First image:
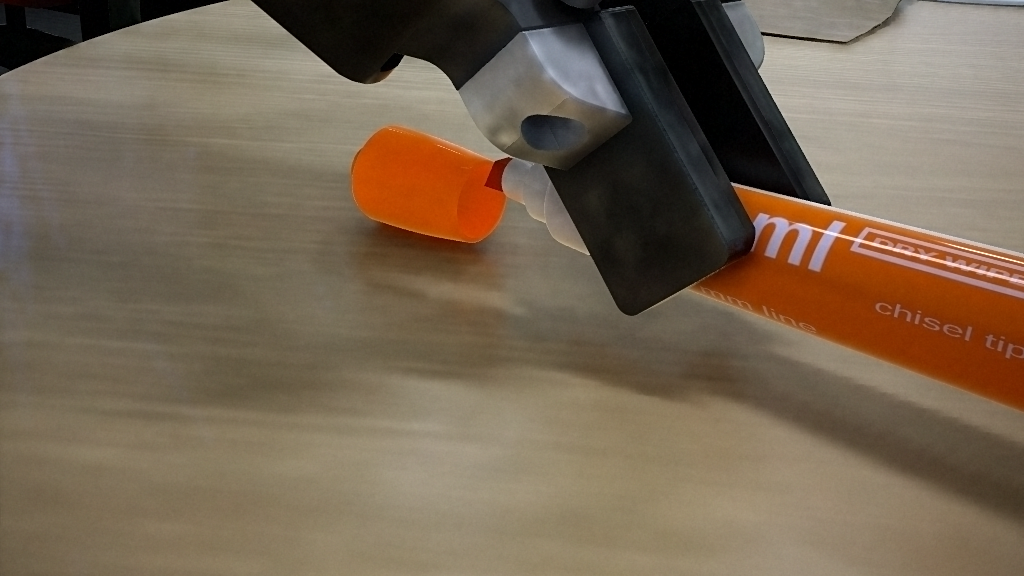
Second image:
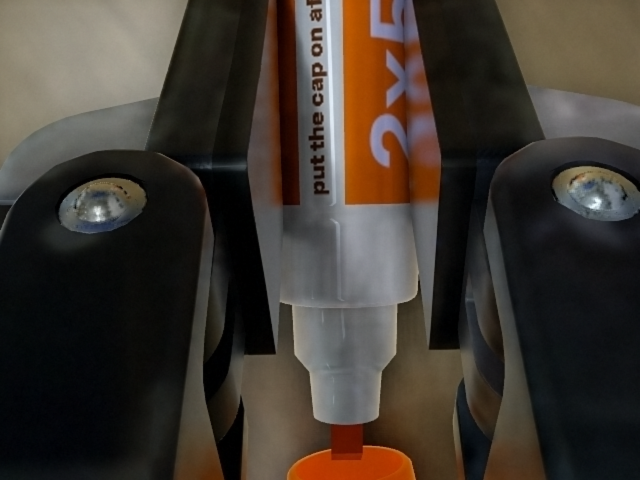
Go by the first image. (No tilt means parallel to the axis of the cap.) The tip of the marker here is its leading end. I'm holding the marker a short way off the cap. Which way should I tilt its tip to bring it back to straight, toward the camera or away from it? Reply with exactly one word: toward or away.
toward

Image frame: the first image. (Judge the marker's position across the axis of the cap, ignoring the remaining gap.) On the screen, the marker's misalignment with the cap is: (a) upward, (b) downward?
(a) upward

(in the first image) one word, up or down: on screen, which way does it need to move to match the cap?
down

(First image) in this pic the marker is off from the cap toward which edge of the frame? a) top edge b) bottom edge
a

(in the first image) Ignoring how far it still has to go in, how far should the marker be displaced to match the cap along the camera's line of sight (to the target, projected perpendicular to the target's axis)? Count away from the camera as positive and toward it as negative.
+1.9 mm
